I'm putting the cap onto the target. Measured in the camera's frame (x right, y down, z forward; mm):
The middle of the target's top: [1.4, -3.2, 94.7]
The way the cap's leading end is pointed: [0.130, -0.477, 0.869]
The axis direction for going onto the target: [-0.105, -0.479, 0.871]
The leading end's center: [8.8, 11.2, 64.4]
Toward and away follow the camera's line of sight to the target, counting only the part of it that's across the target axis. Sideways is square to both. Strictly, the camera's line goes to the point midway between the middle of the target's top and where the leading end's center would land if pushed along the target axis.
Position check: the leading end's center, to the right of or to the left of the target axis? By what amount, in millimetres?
right, 4 mm
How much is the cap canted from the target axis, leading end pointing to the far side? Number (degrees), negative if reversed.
4
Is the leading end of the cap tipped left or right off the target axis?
right
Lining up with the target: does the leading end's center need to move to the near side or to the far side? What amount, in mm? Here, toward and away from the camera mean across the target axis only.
far side, 1 mm
